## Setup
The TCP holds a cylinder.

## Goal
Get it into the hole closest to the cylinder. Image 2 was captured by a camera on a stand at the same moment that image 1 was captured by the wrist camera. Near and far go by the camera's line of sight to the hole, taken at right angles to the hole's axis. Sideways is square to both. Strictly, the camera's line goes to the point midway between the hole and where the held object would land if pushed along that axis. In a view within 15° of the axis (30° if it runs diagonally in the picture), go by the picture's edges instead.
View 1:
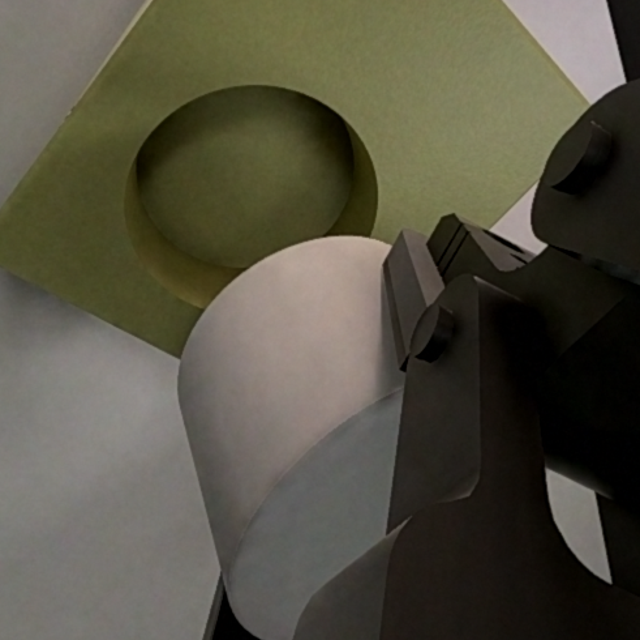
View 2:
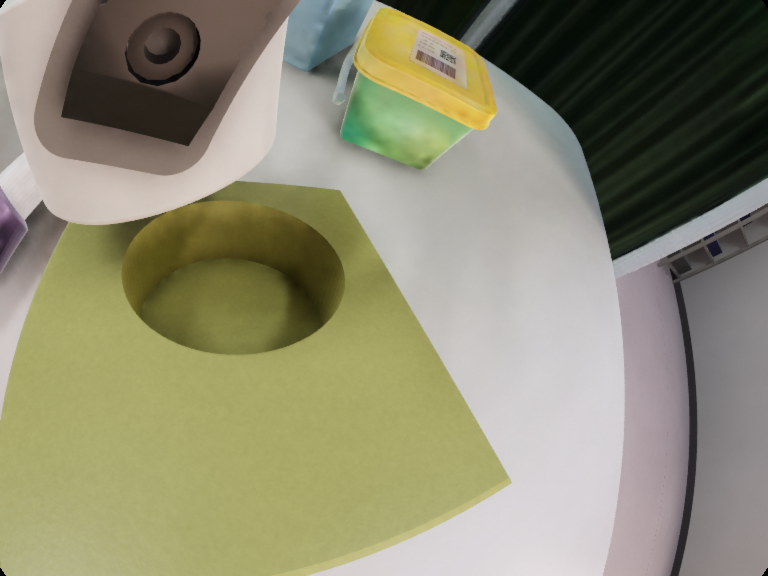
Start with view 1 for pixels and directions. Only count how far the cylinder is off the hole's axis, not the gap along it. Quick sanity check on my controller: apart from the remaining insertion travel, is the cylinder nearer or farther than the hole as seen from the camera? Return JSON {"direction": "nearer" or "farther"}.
{"direction": "farther"}
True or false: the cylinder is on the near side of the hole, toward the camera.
False
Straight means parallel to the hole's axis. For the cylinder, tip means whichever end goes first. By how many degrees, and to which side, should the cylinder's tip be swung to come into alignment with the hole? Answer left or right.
12 degrees, right
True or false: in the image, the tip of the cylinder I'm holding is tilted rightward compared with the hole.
False
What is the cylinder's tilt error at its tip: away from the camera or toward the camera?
The tip is off by 4° toward the camera.
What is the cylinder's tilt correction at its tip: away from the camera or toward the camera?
The tip needs 4° away from the camera.
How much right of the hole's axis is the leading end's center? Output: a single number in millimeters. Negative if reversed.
5
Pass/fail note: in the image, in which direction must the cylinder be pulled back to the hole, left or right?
Left
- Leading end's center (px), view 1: [314, 354]
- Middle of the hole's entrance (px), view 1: [256, 211]
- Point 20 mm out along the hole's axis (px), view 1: [265, 257]
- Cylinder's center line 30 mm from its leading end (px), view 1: [389, 479]
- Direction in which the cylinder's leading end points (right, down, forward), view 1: [-0.39, -0.42, 0.82]
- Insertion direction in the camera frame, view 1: [-0.19, -0.42, 0.89]
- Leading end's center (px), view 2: [155, 144]
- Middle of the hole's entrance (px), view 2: [234, 258]
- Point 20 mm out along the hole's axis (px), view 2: [244, 180]
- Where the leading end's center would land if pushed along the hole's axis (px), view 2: [156, 232]
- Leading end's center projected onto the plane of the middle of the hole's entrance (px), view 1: [296, 290]
